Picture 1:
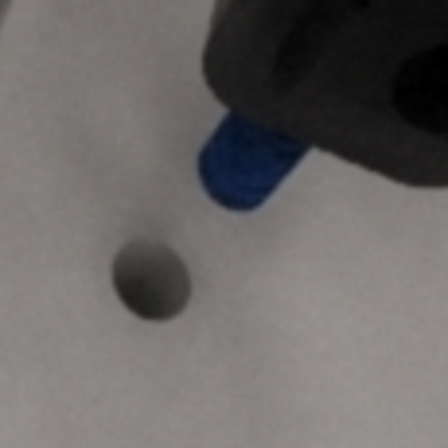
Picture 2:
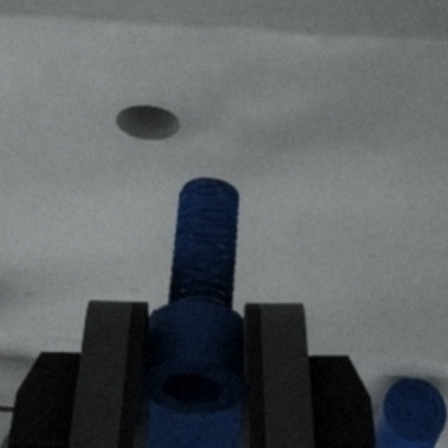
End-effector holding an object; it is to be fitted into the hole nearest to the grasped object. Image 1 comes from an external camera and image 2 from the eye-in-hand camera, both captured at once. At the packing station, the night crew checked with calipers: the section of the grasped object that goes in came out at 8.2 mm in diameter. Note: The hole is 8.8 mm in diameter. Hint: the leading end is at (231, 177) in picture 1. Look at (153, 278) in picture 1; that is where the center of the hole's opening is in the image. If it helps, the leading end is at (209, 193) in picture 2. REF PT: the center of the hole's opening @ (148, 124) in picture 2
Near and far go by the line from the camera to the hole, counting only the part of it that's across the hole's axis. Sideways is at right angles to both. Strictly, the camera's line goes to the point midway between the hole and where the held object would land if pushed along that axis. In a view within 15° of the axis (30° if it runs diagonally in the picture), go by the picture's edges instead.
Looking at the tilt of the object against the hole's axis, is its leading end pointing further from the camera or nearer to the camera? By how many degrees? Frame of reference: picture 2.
further, 10 deg
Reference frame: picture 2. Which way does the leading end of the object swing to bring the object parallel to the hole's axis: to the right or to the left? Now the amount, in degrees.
0 deg
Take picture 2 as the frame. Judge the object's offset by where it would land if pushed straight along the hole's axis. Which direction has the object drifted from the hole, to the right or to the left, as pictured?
It has drifted to the right.
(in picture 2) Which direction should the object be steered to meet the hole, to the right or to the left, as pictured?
It should be steered to the left.
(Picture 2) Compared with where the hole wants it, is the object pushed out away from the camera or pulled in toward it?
Pushed out
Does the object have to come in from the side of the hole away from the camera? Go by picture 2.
Yes
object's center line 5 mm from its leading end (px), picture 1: (252, 151)
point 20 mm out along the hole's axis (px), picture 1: (262, 196)
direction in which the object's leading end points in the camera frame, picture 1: [-0.42, 0.42, 0.80]
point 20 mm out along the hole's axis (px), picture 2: (131, 256)
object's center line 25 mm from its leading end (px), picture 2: (195, 360)
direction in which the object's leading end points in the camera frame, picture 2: [0.06, -0.67, 0.74]
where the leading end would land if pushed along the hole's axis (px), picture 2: (214, 136)
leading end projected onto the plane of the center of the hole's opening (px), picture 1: (188, 213)
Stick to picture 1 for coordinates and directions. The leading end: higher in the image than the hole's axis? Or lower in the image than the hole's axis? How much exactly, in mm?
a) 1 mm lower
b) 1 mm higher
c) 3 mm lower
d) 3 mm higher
d
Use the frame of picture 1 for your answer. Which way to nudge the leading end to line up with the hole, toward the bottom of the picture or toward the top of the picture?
down
